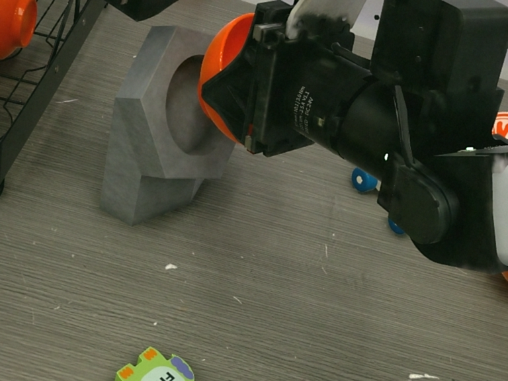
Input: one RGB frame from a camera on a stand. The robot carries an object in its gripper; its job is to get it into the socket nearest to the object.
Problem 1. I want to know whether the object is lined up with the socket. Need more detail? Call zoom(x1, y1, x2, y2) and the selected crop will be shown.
zoom(120, 0, 320, 200)
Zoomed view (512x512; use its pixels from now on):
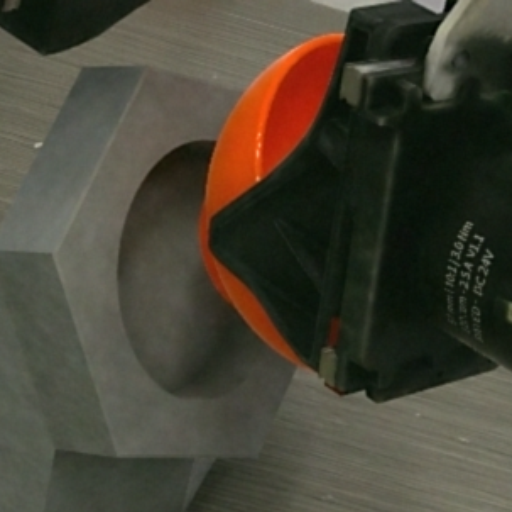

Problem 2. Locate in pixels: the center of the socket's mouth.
[206, 271]

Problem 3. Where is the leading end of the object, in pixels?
[248, 246]

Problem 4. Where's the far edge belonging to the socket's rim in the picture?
[286, 275]

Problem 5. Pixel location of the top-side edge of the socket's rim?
[212, 140]

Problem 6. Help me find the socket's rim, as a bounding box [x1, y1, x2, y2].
[117, 140, 286, 401]

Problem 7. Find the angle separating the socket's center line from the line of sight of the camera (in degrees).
50 deg

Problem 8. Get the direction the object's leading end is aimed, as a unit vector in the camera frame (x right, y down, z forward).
[-0.76, 0.12, 0.64]

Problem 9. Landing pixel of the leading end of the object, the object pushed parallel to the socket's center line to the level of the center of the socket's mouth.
[234, 245]

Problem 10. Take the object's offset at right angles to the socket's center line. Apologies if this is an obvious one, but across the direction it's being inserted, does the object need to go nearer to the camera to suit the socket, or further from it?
nearer

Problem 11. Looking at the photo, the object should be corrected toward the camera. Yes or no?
Yes

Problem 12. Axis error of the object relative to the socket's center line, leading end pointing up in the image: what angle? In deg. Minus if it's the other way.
-14

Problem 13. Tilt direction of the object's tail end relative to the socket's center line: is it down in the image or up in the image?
Up

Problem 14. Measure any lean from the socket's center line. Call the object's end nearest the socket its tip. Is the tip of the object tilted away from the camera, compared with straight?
Yes

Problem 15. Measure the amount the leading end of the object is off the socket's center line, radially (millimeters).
16.6 mm
